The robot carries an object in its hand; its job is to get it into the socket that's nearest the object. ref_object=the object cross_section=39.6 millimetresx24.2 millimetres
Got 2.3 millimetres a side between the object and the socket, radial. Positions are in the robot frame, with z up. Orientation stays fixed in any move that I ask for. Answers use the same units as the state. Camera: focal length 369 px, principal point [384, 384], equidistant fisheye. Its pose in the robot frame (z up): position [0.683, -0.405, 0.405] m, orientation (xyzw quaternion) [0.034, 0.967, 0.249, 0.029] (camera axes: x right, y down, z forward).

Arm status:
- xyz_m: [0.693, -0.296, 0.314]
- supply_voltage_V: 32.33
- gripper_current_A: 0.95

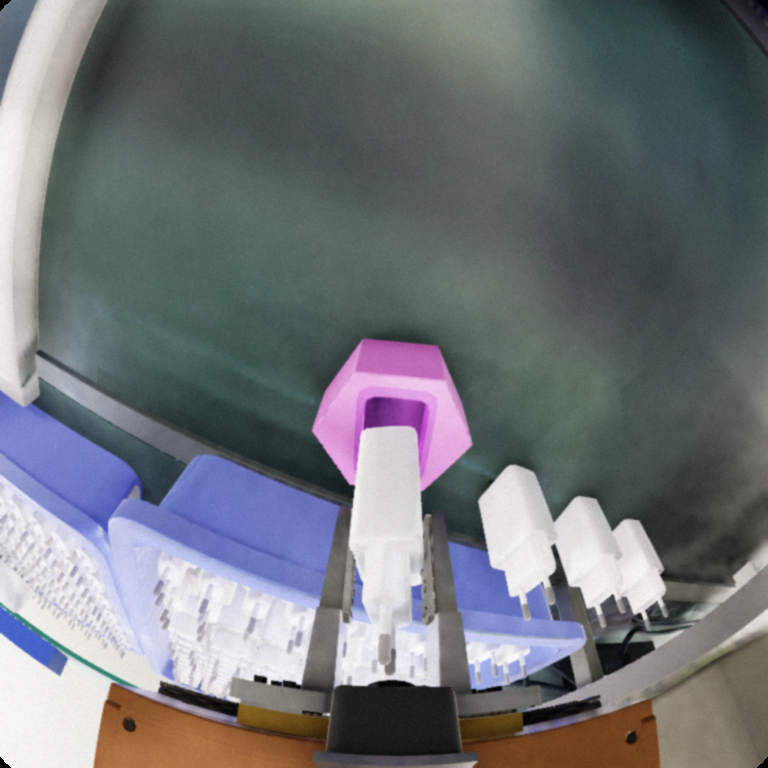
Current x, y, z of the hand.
[0.693, -0.296, 0.314]
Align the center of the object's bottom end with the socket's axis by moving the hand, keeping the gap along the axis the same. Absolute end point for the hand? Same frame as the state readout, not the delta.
[0.692, -0.302, 0.314]
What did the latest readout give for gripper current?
0.95 A
